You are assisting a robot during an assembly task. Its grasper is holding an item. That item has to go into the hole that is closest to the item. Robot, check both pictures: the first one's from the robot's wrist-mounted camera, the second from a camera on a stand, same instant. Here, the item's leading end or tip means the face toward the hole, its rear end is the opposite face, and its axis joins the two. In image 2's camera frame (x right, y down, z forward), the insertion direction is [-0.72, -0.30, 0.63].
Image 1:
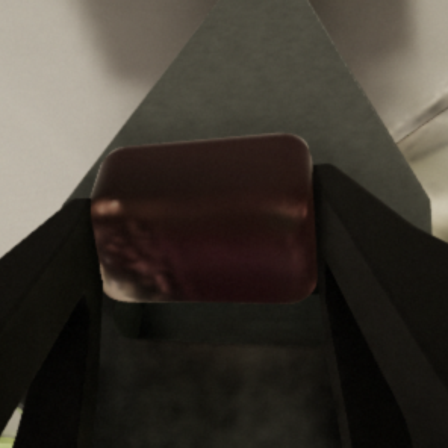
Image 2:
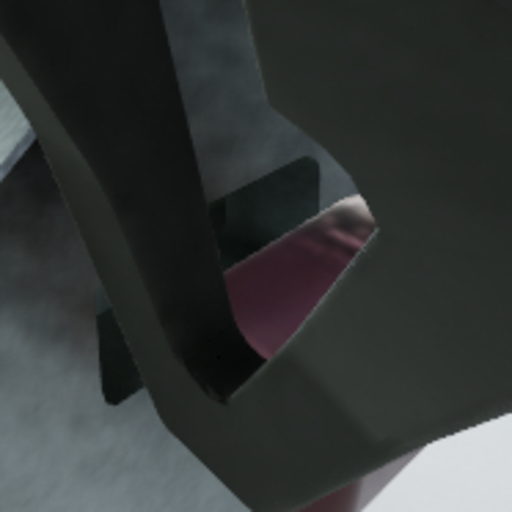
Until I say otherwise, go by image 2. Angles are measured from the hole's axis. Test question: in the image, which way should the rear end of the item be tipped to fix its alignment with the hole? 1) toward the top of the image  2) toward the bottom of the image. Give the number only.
1
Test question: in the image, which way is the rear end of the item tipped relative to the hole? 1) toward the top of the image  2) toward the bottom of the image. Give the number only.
2
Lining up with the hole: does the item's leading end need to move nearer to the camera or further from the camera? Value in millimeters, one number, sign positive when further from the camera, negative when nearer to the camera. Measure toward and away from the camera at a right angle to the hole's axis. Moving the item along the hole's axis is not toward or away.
-2.1
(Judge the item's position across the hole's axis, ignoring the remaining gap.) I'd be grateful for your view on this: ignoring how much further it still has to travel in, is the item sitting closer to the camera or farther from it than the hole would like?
farther
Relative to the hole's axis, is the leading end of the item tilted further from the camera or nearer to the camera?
Nearer
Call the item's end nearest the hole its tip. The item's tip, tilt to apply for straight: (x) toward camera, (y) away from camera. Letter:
y
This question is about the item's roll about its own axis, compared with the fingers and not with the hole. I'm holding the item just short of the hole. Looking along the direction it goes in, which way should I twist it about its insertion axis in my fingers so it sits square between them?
Counterclockwise
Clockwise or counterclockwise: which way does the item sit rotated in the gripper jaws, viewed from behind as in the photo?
Clockwise
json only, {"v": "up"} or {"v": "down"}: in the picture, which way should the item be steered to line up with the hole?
{"v": "up"}
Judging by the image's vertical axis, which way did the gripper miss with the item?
Down
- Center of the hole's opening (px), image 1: (223, 296)
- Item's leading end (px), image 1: (212, 273)
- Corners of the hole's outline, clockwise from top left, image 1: (126, 251), (338, 250), (335, 348), (108, 342)
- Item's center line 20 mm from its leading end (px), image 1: (184, 177)
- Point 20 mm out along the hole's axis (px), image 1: (196, 221)
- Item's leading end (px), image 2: (255, 292)
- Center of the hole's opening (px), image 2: (218, 270)
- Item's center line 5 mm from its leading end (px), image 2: (297, 315)
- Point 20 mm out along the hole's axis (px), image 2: (392, 337)
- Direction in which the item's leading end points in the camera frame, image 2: [-0.73, -0.43, 0.53]
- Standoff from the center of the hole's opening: 3.8 mm
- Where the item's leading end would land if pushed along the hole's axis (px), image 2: (226, 280)
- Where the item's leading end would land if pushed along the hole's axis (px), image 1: (217, 286)
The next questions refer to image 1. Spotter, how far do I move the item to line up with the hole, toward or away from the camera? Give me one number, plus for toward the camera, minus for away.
+2.1 mm
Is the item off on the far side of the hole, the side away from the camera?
Yes
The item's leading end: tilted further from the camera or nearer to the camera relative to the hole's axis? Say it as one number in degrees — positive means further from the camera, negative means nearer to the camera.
-9
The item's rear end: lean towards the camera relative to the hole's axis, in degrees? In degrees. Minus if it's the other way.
-9
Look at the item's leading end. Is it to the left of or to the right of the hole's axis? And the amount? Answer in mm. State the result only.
Left, 0.4 mm
